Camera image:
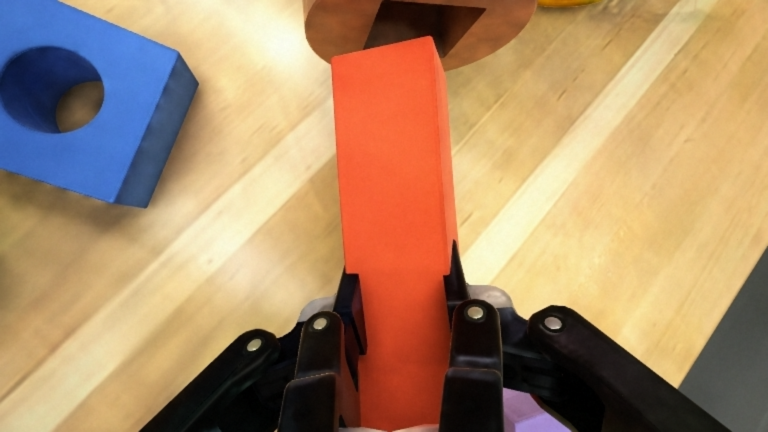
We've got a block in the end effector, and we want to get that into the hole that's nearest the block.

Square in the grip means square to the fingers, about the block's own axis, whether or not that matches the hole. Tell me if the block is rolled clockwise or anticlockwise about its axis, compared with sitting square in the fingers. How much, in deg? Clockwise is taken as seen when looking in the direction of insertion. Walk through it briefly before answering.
Across its leading end, its midline runs from [349, 75] to [440, 57]
Square in the fingers, that would run from [347, 73] to [440, 60]
So it's rolled about 8° anticlockwise
Answer: 8 degrees anticlockwise
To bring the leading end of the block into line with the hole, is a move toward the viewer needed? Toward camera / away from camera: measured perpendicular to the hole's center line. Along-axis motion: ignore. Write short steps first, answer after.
Leading end at [392, 66], hole at [418, 34]
Gap along the axis ≈ 13.7 mm
Pushed straight in, it lands at [390, 32]
Its miss has a component of 5.4 px toward the viewer
Scale that way ≈ 1.3 px/mm
Offset = 5.4 / 1.3 = 4.2 mm
Answer: No
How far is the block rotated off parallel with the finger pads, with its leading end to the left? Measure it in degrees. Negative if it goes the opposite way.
-3
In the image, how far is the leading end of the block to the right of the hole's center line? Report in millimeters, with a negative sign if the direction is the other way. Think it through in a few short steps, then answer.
Leading end at [392, 66], hole at [418, 34]
Gap along the axis ≈ 13.7 mm
Pushed straight in, it lands at [390, 32]
Its miss has a component of 27.8 px to the left
Scale that way ≈ 2.54 px/mm
Offset = 27.8 / 2.54 = 10.9 mm
Answer: -10.9
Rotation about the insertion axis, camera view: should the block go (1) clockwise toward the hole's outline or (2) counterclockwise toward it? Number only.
1
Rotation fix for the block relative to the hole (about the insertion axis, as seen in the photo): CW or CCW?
CW
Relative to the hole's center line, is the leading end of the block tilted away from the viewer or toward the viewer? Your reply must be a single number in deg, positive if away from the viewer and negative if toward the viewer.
0
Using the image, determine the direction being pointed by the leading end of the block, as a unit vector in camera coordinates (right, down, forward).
[-0.08, -1.00, 0.02]
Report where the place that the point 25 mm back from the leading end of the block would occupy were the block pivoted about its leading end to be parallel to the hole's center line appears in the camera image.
[398, 130]
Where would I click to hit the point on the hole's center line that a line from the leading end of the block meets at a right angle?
[420, 67]
